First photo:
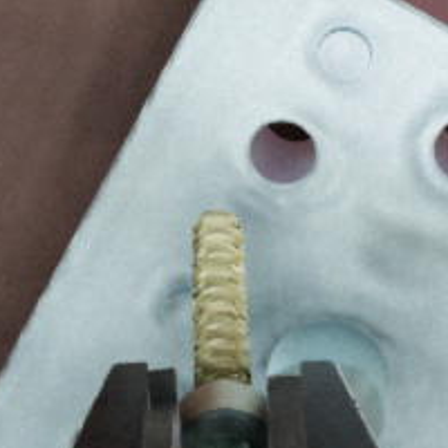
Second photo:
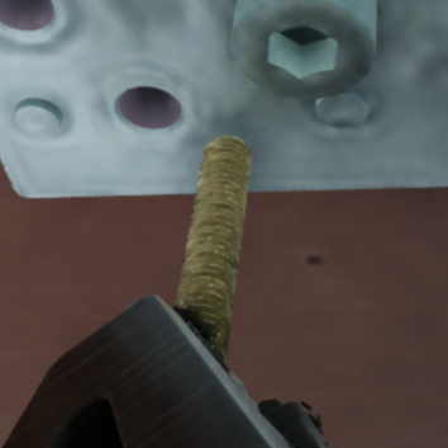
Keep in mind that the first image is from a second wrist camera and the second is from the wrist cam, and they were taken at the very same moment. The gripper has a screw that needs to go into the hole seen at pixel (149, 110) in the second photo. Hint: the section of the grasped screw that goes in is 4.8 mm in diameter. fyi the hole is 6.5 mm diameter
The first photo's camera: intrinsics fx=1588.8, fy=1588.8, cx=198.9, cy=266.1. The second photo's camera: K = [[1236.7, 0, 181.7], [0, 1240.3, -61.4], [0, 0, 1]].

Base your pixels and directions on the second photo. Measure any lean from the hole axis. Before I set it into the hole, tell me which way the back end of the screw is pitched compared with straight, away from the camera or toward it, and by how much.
Toward the camera by 12°
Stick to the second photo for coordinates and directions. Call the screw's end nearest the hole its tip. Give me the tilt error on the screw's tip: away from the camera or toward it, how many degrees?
Away from the camera, 12°
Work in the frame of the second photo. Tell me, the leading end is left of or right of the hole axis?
right
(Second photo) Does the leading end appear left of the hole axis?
no
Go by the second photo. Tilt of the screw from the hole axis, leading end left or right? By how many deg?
right, 1°
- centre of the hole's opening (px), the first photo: (282, 154)
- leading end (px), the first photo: (217, 224)
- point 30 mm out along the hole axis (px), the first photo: (242, 291)
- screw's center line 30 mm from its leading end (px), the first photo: (224, 417)
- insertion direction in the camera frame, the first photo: [0.15, -0.43, 0.89]
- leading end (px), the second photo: (228, 149)
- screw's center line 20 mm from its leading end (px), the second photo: (205, 294)
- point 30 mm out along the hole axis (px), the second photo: (94, 379)
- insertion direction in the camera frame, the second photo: [0.13, -0.65, 0.75]
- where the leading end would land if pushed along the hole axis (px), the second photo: (231, 122)
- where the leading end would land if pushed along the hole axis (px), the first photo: (222, 209)
